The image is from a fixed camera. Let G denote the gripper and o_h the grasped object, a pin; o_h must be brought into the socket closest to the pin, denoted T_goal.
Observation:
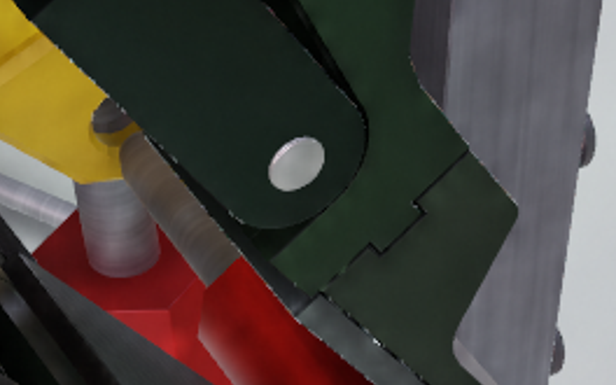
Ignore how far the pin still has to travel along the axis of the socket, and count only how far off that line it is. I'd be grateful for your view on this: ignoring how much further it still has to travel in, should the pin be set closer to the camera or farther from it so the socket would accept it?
closer
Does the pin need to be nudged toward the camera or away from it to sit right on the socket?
Toward it
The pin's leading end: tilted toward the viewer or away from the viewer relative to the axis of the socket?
away
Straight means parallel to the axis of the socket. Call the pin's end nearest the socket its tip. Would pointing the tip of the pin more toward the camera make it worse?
No
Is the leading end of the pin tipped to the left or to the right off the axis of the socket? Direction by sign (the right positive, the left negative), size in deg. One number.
1
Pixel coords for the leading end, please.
(140, 150)
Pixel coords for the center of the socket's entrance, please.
(125, 120)
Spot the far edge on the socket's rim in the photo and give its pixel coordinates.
(141, 140)
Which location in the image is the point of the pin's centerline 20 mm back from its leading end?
(231, 264)
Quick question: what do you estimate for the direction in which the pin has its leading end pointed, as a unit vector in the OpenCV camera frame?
[-0.55, -0.61, 0.57]
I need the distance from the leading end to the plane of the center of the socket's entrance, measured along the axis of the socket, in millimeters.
2 mm
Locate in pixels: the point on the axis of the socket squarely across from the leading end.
(136, 133)
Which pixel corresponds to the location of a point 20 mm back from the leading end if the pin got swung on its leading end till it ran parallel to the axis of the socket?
(239, 271)
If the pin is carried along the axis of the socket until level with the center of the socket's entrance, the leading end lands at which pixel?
(129, 137)
